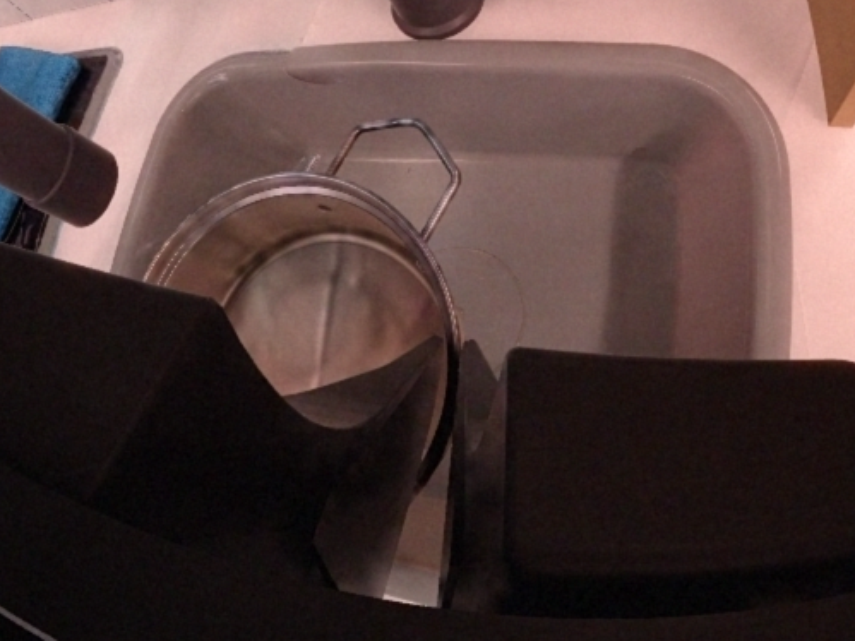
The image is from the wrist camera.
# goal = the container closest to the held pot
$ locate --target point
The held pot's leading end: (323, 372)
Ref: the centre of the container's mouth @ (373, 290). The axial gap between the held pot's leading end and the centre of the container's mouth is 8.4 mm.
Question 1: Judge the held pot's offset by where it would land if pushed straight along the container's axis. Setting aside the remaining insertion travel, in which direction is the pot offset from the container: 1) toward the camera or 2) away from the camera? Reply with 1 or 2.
2
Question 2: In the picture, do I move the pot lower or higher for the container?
Move it higher in the picture.
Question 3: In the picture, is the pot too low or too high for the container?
It's too low in the picture.
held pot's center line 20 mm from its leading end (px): (287, 365)
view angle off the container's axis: 26.0°
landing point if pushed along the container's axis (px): (336, 374)
